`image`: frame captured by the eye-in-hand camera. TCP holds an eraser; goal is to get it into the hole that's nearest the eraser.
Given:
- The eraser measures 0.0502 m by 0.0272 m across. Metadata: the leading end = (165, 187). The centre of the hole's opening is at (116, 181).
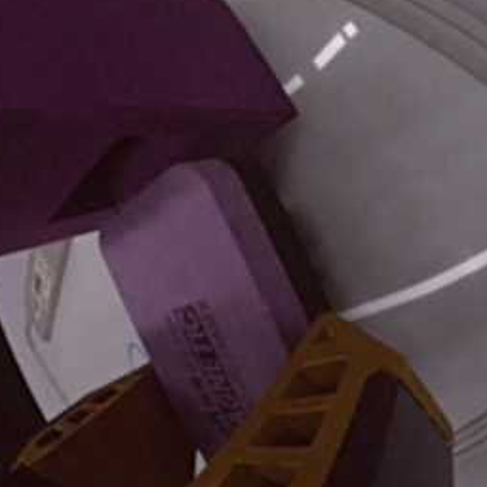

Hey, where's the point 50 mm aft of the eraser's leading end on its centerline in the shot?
(239, 343)

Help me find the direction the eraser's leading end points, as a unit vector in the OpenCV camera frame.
[-0.42, -0.89, 0.18]

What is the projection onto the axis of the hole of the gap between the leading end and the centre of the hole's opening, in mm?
7.4 mm

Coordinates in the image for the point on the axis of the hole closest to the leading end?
(125, 204)

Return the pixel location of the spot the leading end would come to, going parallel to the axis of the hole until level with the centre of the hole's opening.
(155, 165)

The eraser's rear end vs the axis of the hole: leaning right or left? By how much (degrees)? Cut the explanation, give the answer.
0°

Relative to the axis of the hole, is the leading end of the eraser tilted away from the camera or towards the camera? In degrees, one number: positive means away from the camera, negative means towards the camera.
0

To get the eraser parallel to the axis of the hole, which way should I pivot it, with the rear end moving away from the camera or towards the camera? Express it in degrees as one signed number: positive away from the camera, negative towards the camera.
0

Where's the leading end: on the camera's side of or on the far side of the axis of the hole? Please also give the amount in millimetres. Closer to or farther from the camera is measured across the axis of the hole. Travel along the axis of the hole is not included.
Far side, 0.9 mm
